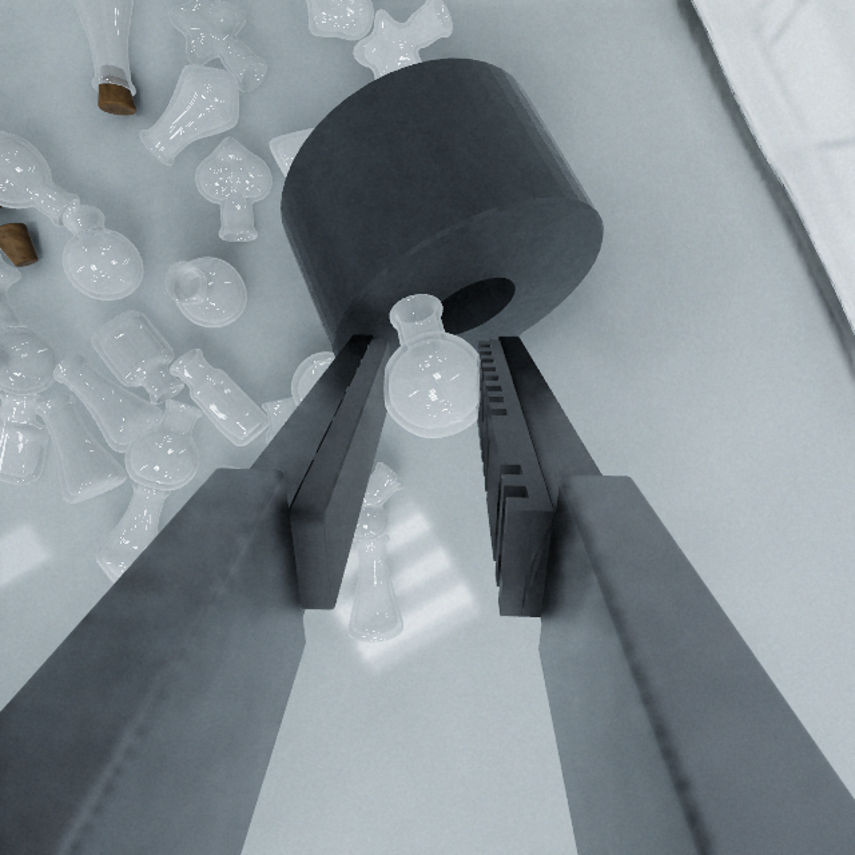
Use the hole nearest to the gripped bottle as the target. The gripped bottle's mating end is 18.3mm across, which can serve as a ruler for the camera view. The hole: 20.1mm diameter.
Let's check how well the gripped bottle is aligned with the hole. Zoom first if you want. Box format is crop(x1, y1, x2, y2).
crop(210, 180, 580, 550)
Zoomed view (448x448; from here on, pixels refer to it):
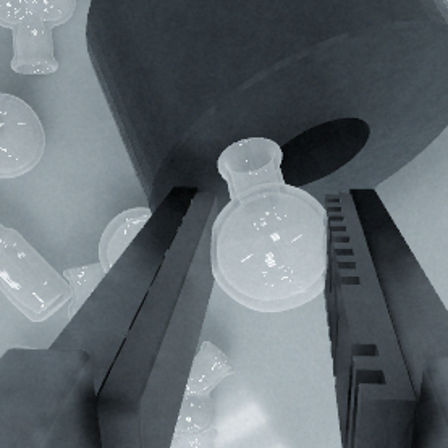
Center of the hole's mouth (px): (316, 155)
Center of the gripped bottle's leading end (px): (248, 156)
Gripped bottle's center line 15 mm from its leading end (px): (271, 243)
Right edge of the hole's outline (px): (370, 128)
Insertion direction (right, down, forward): [-0.39, -0.89, 0.25]

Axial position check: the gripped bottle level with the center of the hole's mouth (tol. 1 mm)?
Yes
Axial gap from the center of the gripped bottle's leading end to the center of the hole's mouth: 0.9 mm
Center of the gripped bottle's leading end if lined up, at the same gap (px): (318, 160)
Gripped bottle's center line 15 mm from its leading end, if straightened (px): (287, 241)
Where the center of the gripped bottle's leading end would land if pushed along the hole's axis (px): (246, 151)

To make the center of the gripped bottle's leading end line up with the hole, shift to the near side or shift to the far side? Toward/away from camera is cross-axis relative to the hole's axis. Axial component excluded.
Far side

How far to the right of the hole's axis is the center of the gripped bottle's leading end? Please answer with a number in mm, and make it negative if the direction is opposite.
-9.7

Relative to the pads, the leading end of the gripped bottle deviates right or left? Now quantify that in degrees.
14.7° left

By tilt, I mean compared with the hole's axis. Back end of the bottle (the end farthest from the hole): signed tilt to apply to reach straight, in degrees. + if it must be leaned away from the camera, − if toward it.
7.5°
